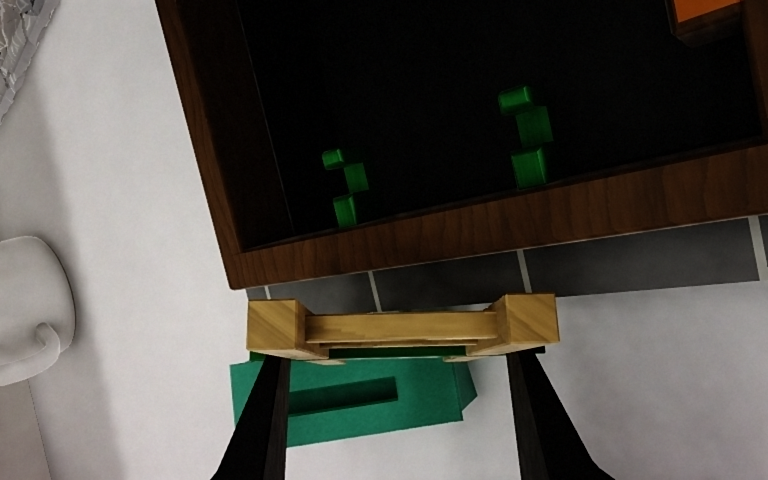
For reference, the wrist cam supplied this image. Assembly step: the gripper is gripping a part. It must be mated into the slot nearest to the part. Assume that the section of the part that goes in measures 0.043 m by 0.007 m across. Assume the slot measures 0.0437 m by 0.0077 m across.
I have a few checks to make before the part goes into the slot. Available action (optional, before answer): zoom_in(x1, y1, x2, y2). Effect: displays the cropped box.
zoom_in(180, 90, 570, 480)
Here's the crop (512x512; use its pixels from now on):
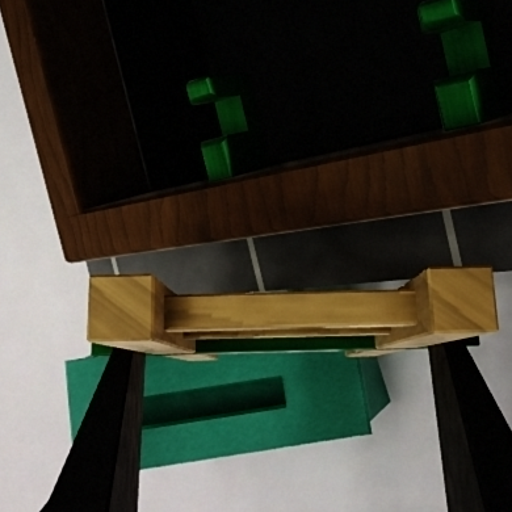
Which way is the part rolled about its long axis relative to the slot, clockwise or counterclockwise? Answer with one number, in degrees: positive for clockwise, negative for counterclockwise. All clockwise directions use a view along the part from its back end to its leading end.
7
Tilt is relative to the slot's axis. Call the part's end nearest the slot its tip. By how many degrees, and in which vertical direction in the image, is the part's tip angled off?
3° down
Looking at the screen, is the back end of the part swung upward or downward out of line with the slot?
upward
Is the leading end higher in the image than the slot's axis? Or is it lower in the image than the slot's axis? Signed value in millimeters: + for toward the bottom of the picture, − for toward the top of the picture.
-14.8
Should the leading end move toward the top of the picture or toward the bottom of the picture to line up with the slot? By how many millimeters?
down, 14.8 mm
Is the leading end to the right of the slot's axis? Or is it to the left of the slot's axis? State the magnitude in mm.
right, 20.7 mm
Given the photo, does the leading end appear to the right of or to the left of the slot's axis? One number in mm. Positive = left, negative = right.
-20.7
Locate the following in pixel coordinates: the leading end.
(281, 342)
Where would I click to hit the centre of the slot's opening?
(195, 405)
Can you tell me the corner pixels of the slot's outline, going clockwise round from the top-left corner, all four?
(104, 402), (282, 375), (286, 407), (107, 435)
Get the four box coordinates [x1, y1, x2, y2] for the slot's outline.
[104, 375, 286, 435]
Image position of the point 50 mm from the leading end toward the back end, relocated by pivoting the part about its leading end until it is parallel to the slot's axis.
(283, 343)
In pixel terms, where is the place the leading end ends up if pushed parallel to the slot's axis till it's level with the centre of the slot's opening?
(280, 342)
